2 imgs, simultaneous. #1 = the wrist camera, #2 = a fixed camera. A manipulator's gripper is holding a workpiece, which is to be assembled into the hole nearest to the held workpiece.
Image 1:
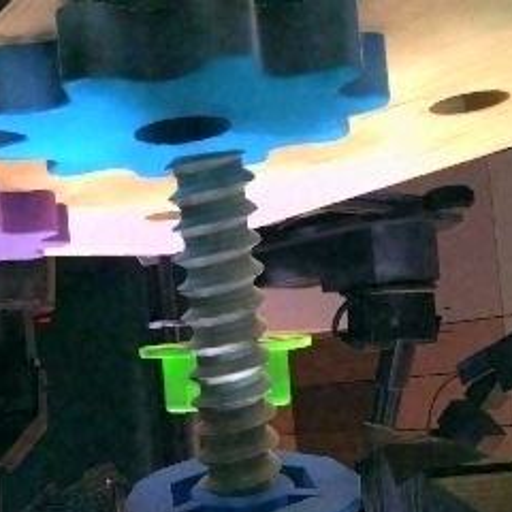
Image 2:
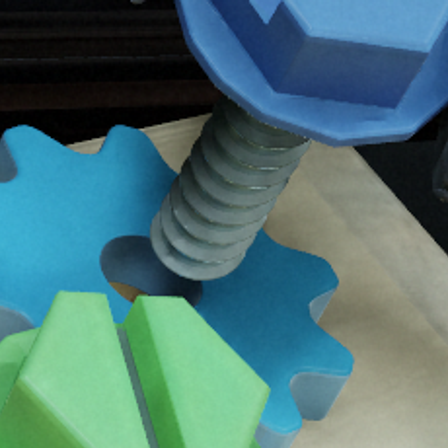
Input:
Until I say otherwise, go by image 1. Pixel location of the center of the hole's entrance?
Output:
(182, 131)

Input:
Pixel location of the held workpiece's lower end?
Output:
(203, 153)

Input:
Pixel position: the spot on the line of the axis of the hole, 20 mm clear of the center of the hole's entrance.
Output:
(196, 280)

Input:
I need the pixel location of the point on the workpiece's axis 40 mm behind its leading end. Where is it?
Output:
(233, 443)

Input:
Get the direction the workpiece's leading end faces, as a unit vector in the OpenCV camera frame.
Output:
[-0.12, -0.96, -0.24]

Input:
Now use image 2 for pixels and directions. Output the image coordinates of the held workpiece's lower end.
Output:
(188, 247)

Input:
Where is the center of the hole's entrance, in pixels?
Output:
(151, 273)

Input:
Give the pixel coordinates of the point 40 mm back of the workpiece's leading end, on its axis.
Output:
(296, 55)

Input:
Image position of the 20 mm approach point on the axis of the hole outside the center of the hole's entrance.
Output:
(213, 155)

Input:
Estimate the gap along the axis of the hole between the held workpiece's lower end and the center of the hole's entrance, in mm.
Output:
3.9 mm

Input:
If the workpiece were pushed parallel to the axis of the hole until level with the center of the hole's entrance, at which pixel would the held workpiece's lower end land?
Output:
(176, 269)

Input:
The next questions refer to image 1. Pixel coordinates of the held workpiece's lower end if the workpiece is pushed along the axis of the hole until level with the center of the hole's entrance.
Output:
(201, 123)

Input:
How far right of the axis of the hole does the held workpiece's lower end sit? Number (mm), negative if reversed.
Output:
2.5

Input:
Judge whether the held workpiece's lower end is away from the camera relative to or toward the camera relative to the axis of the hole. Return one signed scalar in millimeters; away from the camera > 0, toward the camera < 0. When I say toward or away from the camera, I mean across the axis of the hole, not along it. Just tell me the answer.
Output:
-2.9

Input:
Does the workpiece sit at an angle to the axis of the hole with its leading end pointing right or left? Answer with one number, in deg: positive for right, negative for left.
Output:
0

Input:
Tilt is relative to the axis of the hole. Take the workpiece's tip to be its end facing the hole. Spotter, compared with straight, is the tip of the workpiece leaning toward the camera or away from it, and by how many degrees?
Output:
Toward the camera, 14°

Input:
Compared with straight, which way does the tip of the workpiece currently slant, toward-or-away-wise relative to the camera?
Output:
Toward the camera
